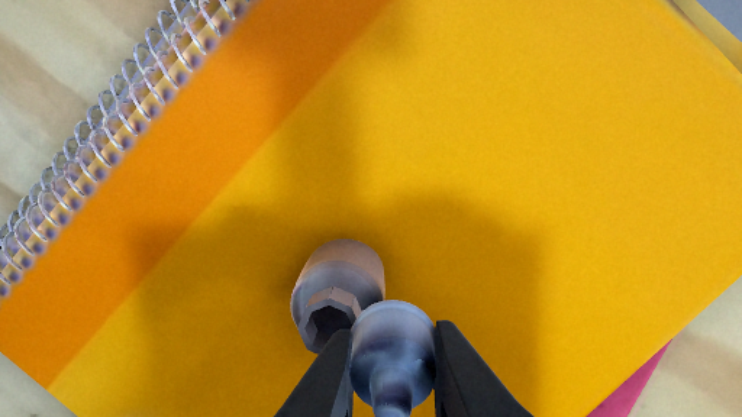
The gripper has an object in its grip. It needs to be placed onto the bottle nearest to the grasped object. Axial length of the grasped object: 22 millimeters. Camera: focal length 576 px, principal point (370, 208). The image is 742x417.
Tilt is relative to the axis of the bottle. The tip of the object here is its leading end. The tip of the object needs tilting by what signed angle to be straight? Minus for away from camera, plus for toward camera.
-11.6°
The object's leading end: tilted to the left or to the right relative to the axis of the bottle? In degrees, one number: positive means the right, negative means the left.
-2.1
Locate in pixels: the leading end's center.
(394, 337)
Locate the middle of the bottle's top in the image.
(329, 328)
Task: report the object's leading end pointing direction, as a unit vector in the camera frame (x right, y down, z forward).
[0.05, -0.35, 0.93]
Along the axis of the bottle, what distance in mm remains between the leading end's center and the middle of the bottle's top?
3 mm
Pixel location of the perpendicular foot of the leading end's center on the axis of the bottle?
(327, 334)
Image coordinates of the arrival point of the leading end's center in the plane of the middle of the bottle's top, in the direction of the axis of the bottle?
(394, 330)
